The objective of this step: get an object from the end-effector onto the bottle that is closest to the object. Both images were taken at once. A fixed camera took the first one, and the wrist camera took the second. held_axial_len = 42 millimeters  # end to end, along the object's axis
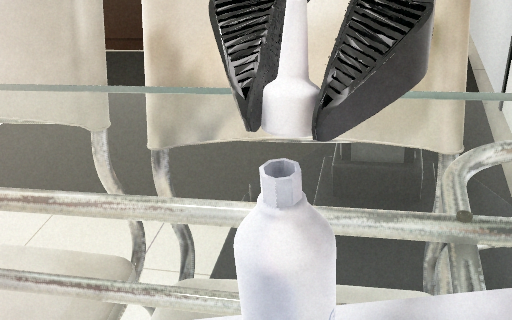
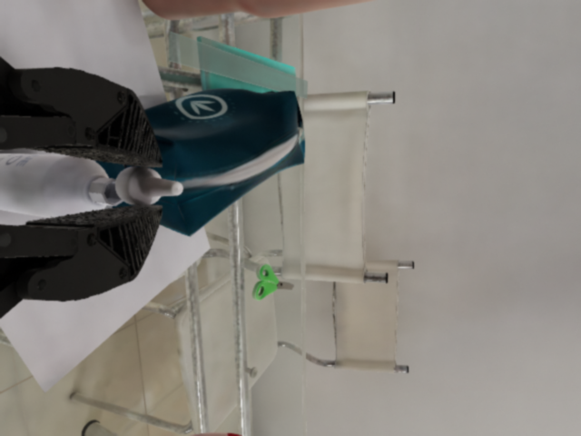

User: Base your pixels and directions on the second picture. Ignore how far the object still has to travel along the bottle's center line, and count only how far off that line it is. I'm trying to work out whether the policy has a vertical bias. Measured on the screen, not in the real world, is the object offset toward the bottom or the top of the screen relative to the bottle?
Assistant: Top

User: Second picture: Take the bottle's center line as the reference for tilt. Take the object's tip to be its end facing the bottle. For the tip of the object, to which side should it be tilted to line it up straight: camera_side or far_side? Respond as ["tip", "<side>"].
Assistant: ["tip", "camera_side"]
